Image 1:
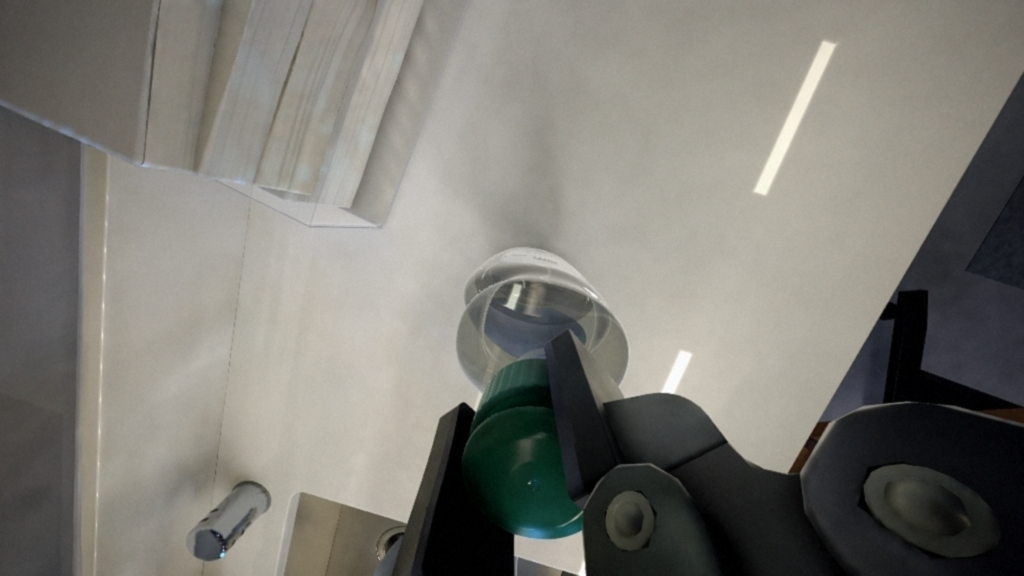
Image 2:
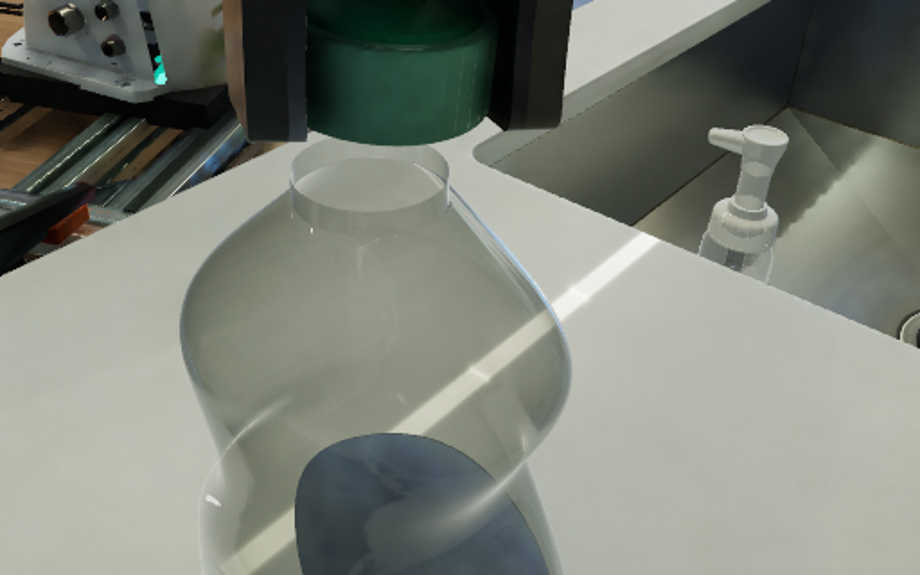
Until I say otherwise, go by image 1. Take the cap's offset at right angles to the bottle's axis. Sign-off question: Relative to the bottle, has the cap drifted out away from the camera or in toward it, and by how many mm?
In toward the camera, 1.8 mm
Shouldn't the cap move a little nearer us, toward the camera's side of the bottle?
No
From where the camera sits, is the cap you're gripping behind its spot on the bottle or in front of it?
In front
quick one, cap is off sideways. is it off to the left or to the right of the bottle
to the left
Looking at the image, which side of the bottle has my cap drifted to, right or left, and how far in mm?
Left, 2.5 mm
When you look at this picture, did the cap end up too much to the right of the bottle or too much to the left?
left
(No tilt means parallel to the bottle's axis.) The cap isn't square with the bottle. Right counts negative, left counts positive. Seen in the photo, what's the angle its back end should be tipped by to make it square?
-4.4°
